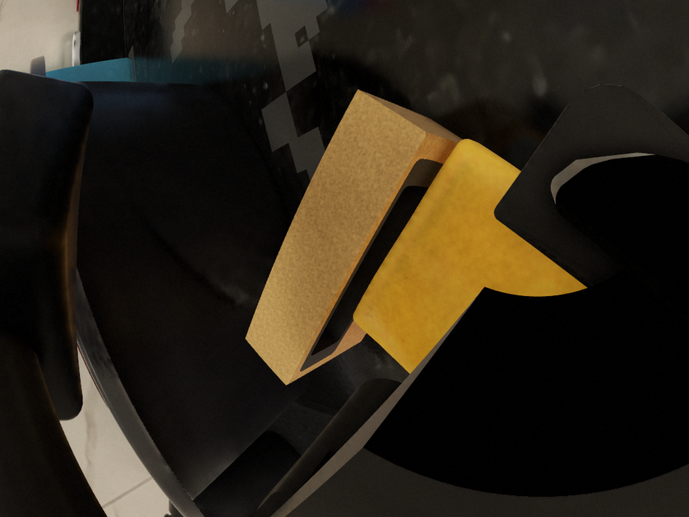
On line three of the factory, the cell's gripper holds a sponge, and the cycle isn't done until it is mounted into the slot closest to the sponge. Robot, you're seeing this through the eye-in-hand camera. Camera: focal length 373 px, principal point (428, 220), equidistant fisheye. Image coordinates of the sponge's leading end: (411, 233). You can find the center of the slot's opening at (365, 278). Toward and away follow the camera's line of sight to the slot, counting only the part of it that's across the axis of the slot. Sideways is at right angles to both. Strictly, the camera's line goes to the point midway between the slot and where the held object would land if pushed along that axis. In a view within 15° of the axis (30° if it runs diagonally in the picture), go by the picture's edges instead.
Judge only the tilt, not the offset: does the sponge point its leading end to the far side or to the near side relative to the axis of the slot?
Far side
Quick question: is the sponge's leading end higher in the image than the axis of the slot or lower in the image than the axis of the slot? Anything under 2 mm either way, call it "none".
Higher
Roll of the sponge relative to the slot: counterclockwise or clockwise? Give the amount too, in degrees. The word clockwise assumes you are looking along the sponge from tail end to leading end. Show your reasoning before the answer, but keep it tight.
Across its leading end, its midline runs from (363, 310) to (469, 140)
Matched to the slot, that would run from (364, 310) to (468, 140)
So it's rolled about 1° clockwise
Answer: Clockwise, 1°
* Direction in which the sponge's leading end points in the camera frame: [-0.73, -0.58, 0.35]
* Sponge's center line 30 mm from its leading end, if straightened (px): (477, 285)
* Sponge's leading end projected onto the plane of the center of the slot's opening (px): (404, 228)
